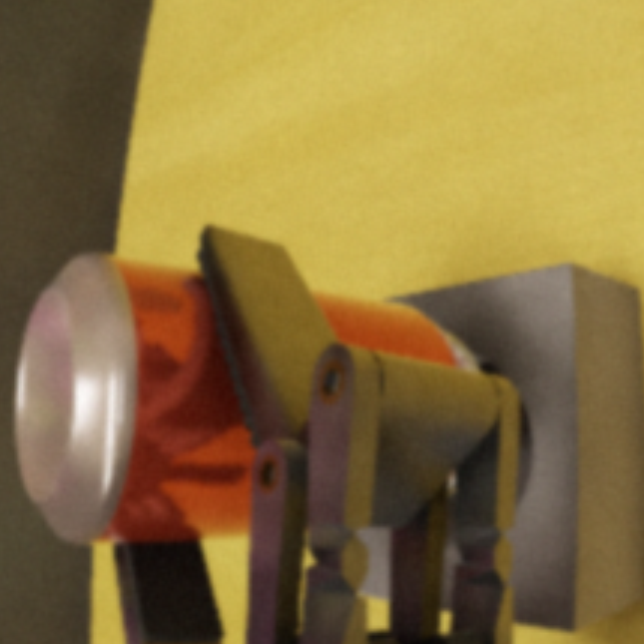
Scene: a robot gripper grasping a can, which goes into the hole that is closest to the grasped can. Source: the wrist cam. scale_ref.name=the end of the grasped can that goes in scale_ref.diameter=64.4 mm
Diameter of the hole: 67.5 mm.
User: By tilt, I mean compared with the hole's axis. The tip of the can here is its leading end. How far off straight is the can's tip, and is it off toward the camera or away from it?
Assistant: 3.7°, toward the camera
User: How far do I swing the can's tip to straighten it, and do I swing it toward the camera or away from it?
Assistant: 3.7°, away from the camera
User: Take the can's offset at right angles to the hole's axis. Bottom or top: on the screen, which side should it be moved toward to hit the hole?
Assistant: bottom
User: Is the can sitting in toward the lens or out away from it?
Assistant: in
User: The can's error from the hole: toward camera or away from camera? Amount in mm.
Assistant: Toward camera, 10 mm.
